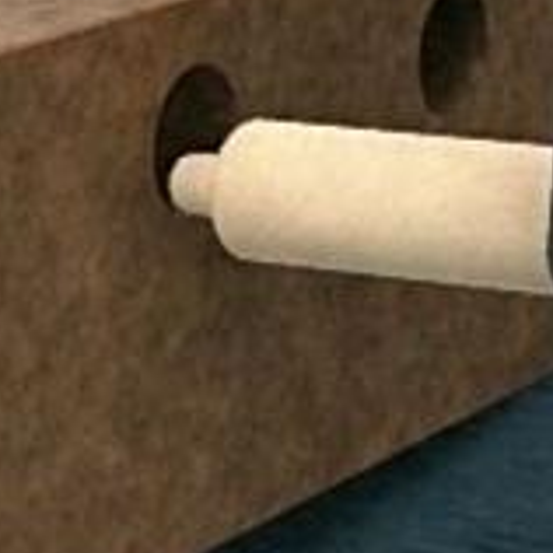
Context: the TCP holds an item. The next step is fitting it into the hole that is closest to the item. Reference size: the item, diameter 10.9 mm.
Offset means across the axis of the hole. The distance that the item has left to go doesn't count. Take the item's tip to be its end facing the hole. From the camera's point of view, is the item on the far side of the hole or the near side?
The near side
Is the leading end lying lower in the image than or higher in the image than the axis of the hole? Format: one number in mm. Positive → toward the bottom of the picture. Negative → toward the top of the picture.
3.5
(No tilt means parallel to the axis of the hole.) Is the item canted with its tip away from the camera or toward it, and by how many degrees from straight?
Tip away from the camera, 2.5°
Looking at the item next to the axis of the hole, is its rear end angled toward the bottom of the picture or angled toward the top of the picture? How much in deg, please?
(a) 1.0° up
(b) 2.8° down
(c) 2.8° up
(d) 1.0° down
c
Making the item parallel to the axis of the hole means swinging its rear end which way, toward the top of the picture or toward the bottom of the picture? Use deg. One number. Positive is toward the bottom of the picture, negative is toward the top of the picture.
2.8
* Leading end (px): (181, 182)
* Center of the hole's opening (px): (196, 140)
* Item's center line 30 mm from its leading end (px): (508, 216)
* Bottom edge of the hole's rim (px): (183, 217)
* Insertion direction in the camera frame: [-0.85, -0.11, 0.52]
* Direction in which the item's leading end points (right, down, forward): [-0.83, -0.05, 0.55]
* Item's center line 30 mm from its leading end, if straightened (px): (514, 237)
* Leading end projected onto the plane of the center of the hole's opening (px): (152, 177)
